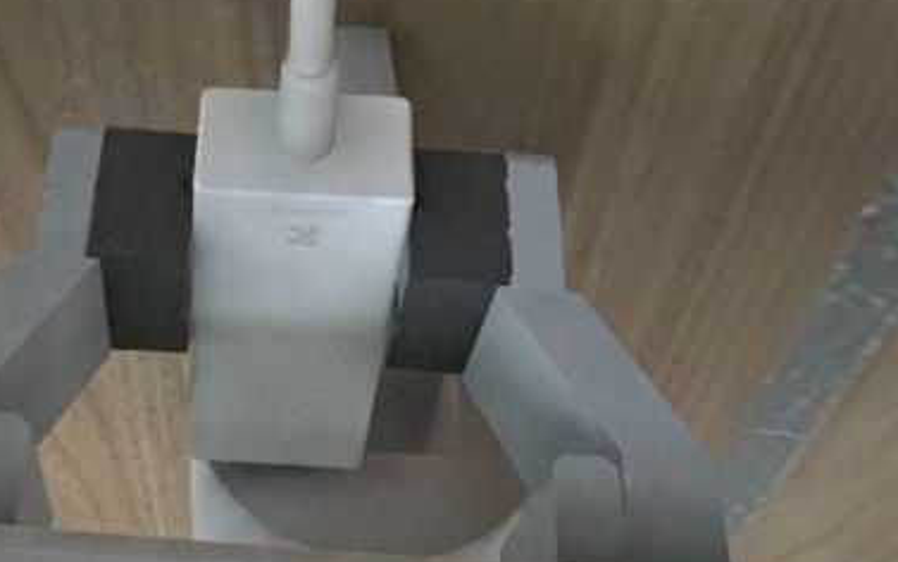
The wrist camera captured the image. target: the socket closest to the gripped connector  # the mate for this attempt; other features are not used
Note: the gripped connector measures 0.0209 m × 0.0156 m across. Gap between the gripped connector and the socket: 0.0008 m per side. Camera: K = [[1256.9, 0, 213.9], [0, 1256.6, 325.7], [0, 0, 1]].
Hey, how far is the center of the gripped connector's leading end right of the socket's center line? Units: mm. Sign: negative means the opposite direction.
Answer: -11.6

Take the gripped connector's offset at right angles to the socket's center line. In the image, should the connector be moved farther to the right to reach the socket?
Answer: Yes

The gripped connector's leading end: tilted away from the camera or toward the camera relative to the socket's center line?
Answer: toward

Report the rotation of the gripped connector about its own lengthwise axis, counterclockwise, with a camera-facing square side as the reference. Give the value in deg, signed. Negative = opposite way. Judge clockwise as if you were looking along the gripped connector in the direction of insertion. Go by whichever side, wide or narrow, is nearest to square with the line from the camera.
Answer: 2

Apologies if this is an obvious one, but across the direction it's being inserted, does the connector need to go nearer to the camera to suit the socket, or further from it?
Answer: further

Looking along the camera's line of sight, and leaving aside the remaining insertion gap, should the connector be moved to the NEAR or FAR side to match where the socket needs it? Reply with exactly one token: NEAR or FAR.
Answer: FAR

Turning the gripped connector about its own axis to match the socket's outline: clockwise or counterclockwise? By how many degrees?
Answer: counterclockwise, 1°

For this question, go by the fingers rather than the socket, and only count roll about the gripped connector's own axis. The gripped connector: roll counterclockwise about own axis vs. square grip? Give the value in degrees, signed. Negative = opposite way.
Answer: 1

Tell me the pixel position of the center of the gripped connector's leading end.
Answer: (276, 412)

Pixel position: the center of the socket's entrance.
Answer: (371, 393)

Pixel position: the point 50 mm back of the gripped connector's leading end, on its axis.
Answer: (301, 130)

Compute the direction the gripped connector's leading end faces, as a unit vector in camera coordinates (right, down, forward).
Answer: [-0.01, 0.58, 0.81]

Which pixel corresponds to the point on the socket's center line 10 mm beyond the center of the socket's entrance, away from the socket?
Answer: (380, 352)

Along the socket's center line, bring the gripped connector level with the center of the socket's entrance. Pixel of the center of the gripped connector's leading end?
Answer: (276, 423)
